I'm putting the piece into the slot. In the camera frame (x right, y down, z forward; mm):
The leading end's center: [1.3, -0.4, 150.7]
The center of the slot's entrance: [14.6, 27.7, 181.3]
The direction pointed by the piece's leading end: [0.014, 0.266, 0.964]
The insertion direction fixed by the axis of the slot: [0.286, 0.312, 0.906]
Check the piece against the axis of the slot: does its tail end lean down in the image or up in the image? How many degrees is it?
4 deg down

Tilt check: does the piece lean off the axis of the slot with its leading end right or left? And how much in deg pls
16 deg left

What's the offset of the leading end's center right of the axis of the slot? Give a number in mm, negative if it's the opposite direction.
-1.8

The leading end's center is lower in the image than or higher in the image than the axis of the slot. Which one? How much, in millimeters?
16.6 mm higher
